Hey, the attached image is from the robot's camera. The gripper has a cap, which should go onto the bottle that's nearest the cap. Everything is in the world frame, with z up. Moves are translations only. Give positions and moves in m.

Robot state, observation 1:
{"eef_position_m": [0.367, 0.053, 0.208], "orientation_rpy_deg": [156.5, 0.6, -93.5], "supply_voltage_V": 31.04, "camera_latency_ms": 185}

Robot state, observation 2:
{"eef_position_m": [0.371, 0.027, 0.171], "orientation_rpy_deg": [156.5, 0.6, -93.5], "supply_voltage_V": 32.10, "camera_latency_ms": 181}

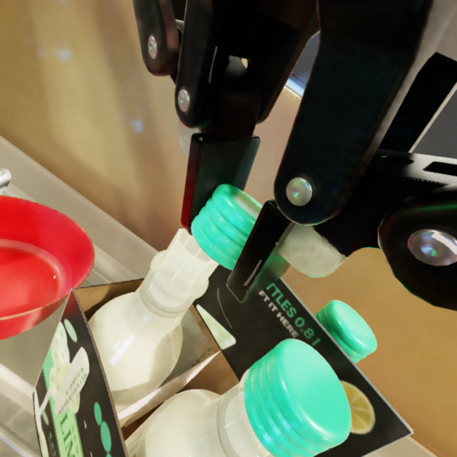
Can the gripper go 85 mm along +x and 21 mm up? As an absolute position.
[0.456, 0.027, 0.192]
